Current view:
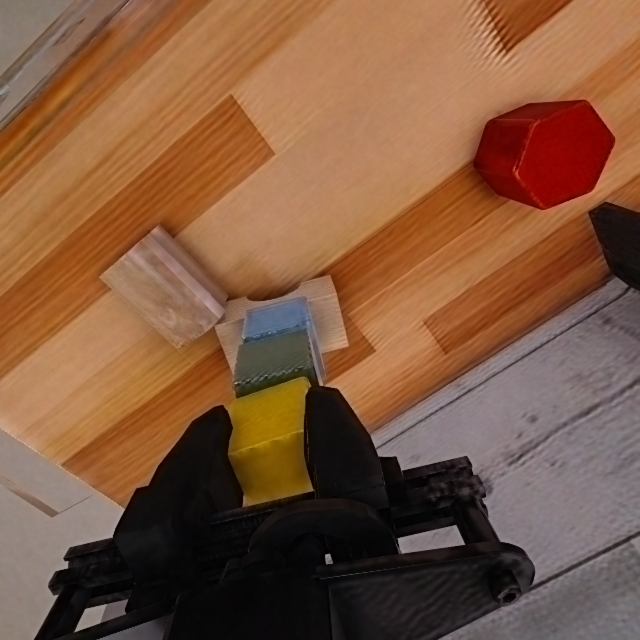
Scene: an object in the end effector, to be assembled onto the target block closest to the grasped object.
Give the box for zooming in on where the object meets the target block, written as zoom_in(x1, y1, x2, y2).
zoom_in(170, 330, 390, 550)
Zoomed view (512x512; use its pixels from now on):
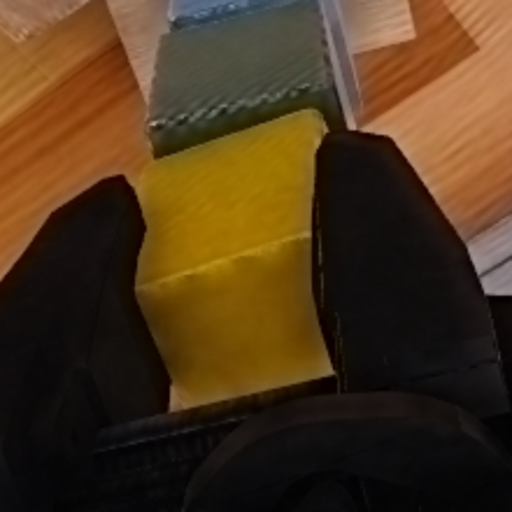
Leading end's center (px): x=264, y=205
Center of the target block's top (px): x=263, y=181
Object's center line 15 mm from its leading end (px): x=263, y=271
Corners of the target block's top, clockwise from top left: x=140, y=127, x=335, y=78, x=377, y=229, x=198, y=274
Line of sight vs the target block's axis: 37 degrees
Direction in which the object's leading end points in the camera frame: [-0.07, -0.42, 0.91]
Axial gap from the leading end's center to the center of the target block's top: 1 mm
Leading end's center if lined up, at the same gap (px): x=264, y=185
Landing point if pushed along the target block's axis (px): x=264, y=200
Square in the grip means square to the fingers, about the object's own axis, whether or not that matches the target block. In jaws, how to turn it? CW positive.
+6°
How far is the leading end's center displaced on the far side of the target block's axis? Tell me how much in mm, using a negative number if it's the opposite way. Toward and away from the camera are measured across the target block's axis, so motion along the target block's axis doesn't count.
+4
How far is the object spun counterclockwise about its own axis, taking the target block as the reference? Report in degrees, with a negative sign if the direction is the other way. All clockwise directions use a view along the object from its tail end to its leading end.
+6
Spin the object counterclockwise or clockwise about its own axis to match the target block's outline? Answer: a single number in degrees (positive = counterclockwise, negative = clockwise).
-6
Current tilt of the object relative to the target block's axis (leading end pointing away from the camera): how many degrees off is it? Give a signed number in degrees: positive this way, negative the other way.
+1
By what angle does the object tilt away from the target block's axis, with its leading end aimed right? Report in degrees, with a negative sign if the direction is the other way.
+1
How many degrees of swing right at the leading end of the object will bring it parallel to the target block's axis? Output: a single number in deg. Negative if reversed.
-1
